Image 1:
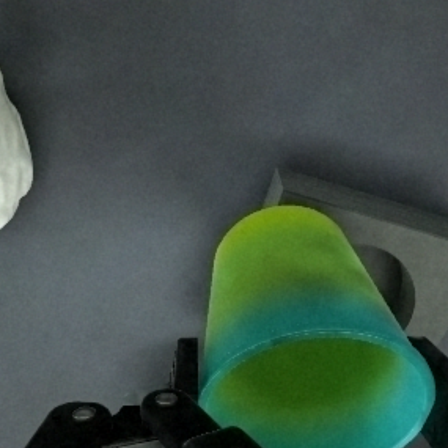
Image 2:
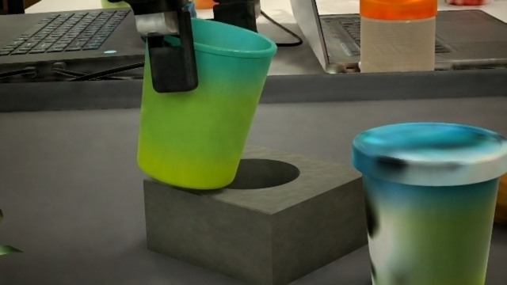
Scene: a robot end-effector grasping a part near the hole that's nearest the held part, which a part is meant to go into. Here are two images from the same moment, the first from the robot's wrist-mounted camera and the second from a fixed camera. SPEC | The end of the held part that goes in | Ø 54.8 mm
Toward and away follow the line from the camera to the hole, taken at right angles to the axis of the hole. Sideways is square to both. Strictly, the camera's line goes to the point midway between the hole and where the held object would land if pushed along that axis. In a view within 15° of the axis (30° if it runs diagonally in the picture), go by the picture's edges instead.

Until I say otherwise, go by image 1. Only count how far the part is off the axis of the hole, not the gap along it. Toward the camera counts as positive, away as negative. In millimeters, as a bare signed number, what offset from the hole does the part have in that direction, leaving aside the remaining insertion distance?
31.4
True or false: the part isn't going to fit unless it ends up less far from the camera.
False
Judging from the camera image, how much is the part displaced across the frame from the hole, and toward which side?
19.6 mm toward the left
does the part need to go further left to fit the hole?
no
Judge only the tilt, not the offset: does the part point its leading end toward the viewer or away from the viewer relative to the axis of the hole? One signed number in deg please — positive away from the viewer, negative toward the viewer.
-13
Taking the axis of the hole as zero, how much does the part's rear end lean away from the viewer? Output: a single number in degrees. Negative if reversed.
13
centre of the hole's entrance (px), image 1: [346, 307]
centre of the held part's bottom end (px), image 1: [280, 262]
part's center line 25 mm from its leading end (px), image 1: [288, 303]
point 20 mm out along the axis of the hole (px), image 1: [355, 330]
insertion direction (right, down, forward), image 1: [0.07, -0.49, 0.87]
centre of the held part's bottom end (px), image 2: [185, 171]
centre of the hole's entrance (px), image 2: [248, 173]
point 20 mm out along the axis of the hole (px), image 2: [247, 137]
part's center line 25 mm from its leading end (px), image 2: [194, 126]
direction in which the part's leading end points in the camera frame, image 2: [-0.20, 0.93, 0.30]
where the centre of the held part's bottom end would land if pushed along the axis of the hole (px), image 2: [185, 184]
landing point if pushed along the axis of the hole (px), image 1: [278, 255]
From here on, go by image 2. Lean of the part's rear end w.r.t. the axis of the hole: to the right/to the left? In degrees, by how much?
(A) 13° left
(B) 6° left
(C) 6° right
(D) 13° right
D
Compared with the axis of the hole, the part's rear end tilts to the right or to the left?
right
